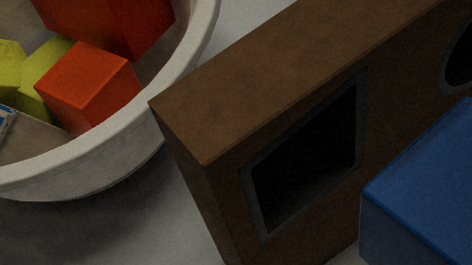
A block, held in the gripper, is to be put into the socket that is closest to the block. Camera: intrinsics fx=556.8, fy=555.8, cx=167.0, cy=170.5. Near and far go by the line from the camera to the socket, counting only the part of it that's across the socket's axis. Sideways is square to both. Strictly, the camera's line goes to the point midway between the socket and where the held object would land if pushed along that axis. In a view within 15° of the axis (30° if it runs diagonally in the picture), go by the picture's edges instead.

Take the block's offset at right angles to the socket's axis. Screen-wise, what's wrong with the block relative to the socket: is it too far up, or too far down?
It's too far up on the screen.
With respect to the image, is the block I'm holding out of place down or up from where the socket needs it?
up
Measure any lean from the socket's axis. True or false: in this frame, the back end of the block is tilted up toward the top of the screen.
True
